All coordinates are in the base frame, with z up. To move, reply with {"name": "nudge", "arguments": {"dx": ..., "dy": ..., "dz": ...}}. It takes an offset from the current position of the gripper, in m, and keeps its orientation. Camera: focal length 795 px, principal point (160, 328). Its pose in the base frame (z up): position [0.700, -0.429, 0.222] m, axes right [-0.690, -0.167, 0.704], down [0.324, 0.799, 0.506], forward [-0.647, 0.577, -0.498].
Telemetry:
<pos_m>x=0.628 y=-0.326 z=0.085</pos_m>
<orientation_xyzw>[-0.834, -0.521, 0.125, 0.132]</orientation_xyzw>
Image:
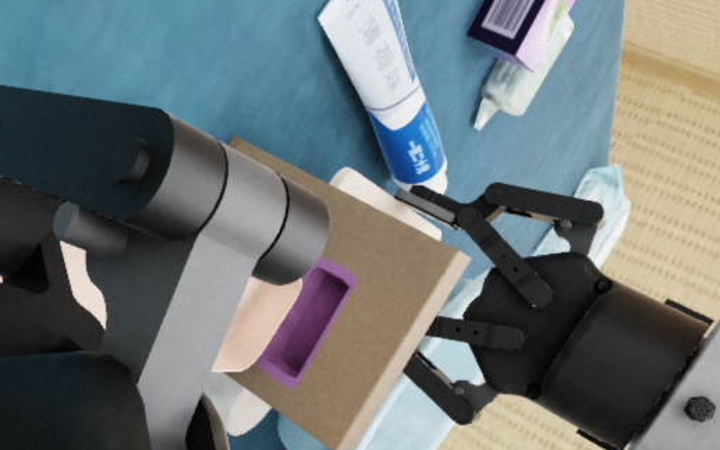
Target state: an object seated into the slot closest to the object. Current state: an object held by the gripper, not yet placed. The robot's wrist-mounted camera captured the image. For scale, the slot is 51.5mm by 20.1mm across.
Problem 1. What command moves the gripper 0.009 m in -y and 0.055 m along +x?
{"name": "nudge", "arguments": {"dx": 0.055, "dy": -0.009, "dz": 0.000}}
